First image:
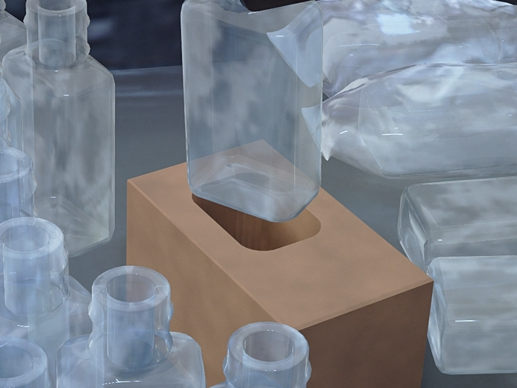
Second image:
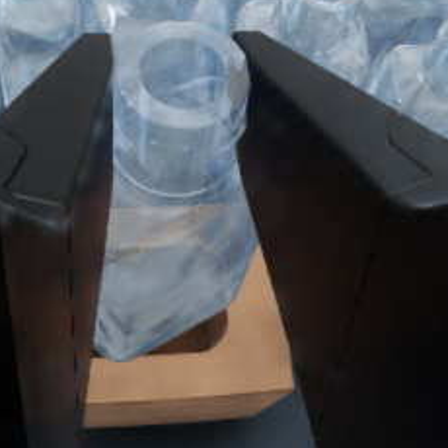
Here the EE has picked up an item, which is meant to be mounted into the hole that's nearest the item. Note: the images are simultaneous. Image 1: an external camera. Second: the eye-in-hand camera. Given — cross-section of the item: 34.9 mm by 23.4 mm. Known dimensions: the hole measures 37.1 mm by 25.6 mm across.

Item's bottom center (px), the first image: (254, 191)
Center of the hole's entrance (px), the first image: (255, 210)
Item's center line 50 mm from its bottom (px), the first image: (252, 36)
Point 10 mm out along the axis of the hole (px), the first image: (257, 180)
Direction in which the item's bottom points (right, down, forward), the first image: [0.01, 0.81, 0.59]
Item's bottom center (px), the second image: (152, 294)
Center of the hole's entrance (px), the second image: (143, 300)
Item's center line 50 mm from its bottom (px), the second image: (168, 187)
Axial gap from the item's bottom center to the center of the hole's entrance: 5 mm
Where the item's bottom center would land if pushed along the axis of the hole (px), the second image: (150, 301)
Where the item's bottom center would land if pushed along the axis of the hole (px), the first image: (253, 207)
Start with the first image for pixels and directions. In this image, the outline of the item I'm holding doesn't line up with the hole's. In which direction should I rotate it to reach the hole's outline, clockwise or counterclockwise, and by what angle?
Clockwise, 26°.
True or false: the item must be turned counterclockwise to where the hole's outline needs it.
False
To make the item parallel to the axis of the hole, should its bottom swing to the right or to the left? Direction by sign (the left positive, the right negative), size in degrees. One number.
+3
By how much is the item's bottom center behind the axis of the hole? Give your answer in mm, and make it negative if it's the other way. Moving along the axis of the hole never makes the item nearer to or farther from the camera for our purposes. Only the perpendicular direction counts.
+1
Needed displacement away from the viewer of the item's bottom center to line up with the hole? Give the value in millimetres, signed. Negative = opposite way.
-1
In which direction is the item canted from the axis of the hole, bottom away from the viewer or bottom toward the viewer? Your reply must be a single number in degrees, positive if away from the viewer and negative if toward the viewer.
+4
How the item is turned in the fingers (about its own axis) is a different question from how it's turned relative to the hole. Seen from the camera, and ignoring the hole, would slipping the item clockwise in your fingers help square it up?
Yes
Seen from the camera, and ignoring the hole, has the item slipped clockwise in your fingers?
No
